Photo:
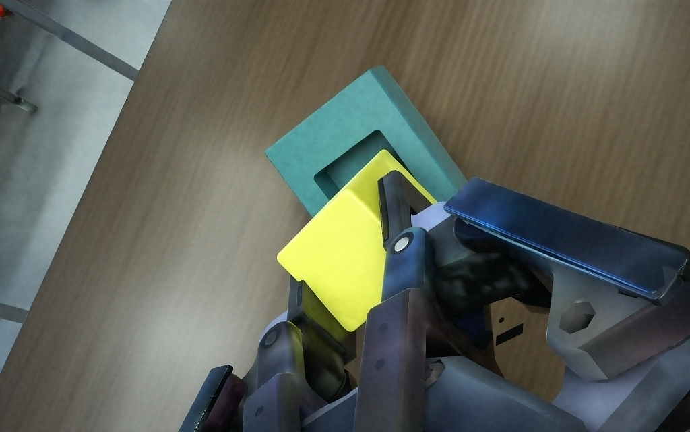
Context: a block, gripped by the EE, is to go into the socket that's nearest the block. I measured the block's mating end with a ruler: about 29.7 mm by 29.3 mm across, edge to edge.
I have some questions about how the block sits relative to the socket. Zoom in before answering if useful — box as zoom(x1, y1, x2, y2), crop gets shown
zoom(240, 50, 550, 360)
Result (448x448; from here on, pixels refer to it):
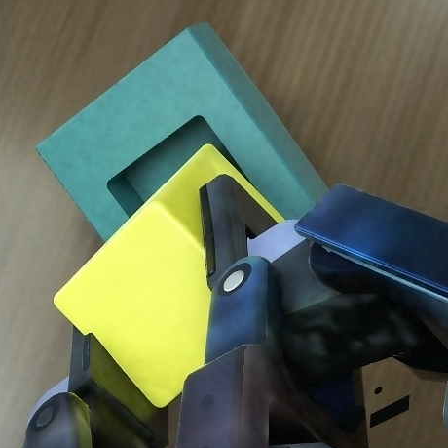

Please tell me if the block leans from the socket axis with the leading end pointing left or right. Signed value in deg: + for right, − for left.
0

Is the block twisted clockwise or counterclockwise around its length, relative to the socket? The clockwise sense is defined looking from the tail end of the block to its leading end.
counterclockwise

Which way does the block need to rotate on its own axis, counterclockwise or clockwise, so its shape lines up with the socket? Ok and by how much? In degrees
clockwise, 8°

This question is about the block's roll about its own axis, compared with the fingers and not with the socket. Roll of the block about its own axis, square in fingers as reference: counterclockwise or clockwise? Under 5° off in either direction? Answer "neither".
counterclockwise

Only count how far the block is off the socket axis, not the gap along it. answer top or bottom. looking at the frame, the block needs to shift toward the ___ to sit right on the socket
top

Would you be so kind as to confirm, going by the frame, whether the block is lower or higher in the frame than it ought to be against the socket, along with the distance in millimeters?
Lower, 4.4 mm

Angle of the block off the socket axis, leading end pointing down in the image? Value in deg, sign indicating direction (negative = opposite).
-1

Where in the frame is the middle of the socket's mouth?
(188, 199)

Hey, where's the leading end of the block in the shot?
(209, 226)

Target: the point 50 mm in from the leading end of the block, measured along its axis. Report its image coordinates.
(166, 294)

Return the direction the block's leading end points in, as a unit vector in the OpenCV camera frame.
[0.22, -0.27, 0.94]

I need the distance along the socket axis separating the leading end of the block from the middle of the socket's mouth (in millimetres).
8.0 mm

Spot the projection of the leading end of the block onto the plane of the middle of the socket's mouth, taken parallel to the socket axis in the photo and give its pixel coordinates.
(215, 218)
